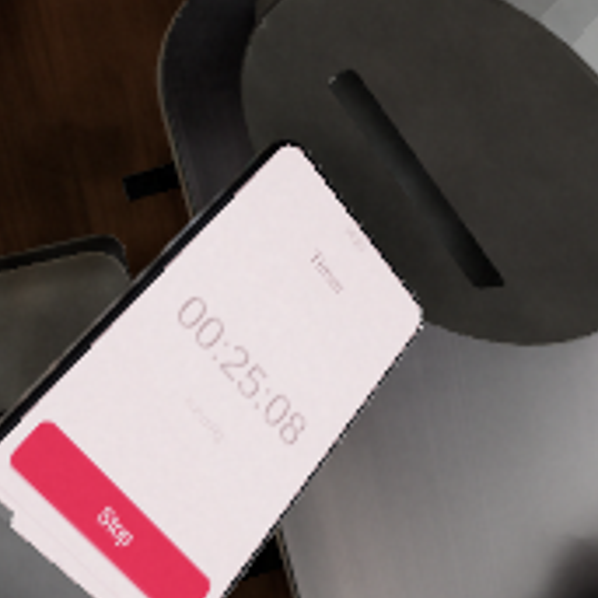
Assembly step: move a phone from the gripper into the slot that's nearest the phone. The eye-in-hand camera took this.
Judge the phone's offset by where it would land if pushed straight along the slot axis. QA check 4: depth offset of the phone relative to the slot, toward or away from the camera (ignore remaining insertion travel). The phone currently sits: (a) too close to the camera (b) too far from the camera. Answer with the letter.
b
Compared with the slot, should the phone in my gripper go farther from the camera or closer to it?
It should go closer to the camera.
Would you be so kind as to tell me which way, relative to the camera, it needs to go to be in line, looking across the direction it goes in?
Toward the camera
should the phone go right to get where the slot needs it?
yes
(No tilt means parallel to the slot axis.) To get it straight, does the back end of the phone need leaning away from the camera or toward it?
Away from the camera
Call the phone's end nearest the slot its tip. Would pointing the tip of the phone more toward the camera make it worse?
No
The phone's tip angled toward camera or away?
away
